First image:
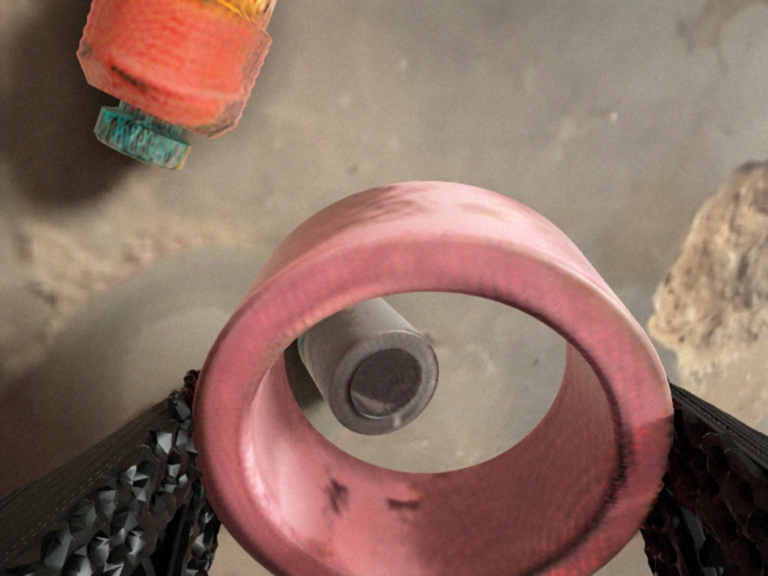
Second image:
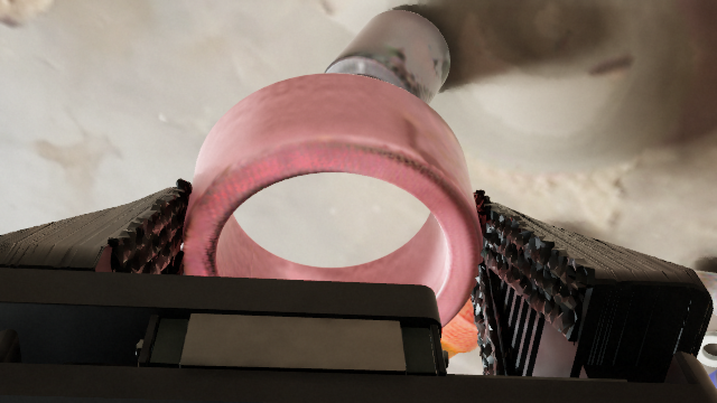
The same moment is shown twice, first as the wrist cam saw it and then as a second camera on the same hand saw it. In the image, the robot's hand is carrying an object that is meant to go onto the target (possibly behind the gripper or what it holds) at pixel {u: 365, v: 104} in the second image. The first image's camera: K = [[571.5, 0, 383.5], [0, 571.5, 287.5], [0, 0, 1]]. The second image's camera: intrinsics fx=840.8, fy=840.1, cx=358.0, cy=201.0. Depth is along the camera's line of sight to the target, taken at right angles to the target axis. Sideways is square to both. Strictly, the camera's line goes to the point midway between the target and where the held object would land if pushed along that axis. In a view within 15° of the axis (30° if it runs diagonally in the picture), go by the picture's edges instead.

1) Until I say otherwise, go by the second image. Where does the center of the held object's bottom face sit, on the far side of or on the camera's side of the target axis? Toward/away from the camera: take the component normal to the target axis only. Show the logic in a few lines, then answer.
The second image: leading end at [332, 189], target at [365, 104]
The first image: leading end at [423, 360], target at [386, 384]
Let g be the gap along the axis, d the offset away from the second image's camera, and s the offset to the right in the second image
s ≈ 6.3 mm
In the second image it looks 22.6 mm out along the axis: 0.62 g + 0.78 d - 0.02 s = 22.6
In the first image it looks 0.9 mm out along the axis: 0.6 g - 0.44 d - 0.67 s = 0.9
Solving: g = 18.9 mm, d = 14.1 mm
Final answer: far side

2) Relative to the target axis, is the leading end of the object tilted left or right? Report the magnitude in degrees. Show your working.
Leading end at [332, 189]
20 mm back along its center line: [332, 241]
If it were straight, that would be at [297, 236]
The difference has a component of 30.2 px right
At about 4.16 px/mm, that's 30.2 / 4.16 = 7.3 mm
Its tail end leans asin(7.3 / 20) = 21° that way, so its leading end points left
Final answer: left, 21°
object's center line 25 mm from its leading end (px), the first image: [426, 444]
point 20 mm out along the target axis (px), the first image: [425, 432]
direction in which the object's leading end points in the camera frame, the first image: [0.04, -0.40, 0.92]
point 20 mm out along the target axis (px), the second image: [334, 144]
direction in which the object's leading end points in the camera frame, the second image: [-0.03, -0.63, 0.78]
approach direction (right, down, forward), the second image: [0.39, -0.58, 0.72]
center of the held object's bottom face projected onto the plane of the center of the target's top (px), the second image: [360, 151]
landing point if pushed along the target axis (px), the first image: [386, 323]
